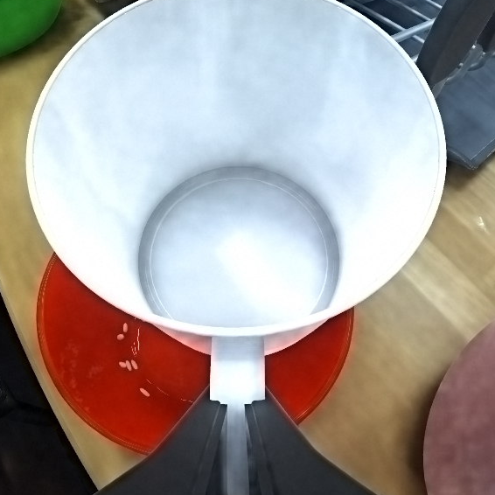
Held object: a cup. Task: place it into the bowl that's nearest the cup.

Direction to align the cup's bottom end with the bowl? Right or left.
left
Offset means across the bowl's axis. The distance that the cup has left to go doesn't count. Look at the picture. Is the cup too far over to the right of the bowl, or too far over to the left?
right
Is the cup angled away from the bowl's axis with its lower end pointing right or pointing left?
right
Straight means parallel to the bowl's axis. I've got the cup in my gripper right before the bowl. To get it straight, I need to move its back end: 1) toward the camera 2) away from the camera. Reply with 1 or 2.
2
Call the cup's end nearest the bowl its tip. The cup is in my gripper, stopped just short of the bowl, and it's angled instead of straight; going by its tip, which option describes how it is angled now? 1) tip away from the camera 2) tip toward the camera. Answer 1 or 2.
1
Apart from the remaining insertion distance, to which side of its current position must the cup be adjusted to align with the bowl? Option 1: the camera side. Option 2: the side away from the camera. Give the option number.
1
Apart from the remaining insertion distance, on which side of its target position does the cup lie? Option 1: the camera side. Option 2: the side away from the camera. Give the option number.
2
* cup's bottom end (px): [238, 257]
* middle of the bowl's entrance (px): [190, 297]
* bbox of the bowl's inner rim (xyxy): [45, 179, 345, 451]
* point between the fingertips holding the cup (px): [235, 390]
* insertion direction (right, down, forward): [-0.04, 0.59, 0.81]
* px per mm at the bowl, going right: 2.9
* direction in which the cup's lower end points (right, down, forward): [-0.04, 0.40, 0.91]
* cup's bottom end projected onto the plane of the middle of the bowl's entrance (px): [238, 270]
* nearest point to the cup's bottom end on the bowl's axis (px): [188, 285]
